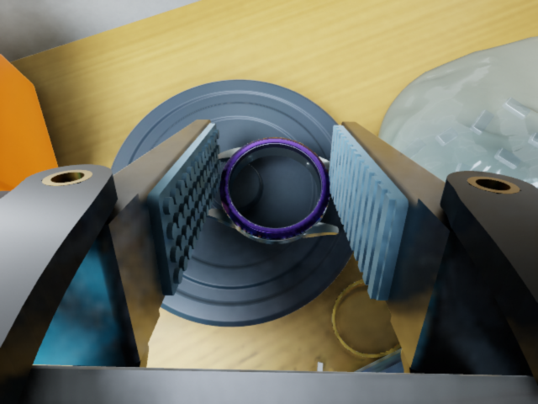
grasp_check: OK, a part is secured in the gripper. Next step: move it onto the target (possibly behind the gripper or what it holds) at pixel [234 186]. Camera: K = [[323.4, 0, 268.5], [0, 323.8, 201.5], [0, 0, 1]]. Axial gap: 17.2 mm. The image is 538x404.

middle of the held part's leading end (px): (274, 194)
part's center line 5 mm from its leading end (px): (274, 188)
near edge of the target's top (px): (252, 323)
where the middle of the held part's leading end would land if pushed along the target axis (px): (274, 207)

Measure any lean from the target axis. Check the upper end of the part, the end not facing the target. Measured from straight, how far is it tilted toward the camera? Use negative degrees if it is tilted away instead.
-4°

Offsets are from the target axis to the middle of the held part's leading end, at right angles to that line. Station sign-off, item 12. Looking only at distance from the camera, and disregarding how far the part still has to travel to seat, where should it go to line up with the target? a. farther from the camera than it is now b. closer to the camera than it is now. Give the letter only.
a

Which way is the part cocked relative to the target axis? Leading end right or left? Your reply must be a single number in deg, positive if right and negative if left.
-1

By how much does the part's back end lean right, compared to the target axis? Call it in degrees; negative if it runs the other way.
1
